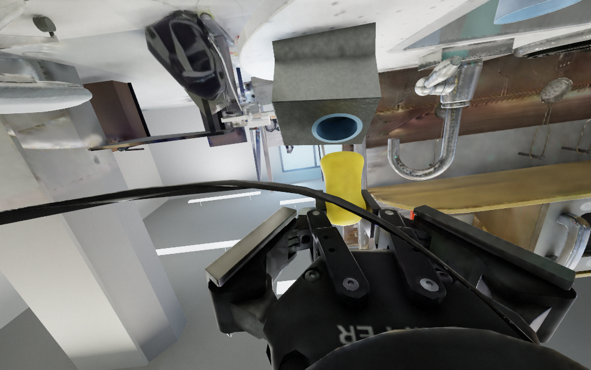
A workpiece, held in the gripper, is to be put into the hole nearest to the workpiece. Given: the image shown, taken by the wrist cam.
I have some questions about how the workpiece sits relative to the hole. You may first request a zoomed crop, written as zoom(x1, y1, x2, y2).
zoom(230, 90, 400, 260)
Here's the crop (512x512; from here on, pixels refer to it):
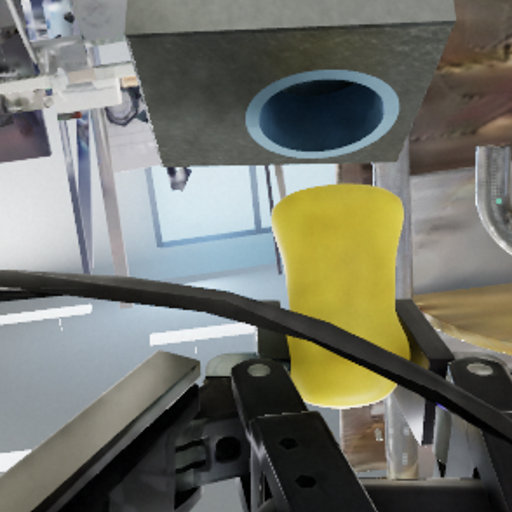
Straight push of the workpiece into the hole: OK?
No. Tilt the workpiece's tail end 7° closer to the camera, pivoting on its leading end. Shift the workpiece 2.7 mm left. Then push it straight in.
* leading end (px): [334, 204]
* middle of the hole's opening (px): [320, 118]
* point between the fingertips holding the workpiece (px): [330, 326]
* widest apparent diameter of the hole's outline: 127 px
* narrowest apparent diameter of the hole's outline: 71 px
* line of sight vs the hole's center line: 56°
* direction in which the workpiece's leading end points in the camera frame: [0.00, -0.98, 0.21]
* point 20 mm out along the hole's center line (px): [323, 182]
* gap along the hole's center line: 26.6 mm
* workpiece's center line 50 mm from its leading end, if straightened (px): [344, 397]
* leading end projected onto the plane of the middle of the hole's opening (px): [330, 118]
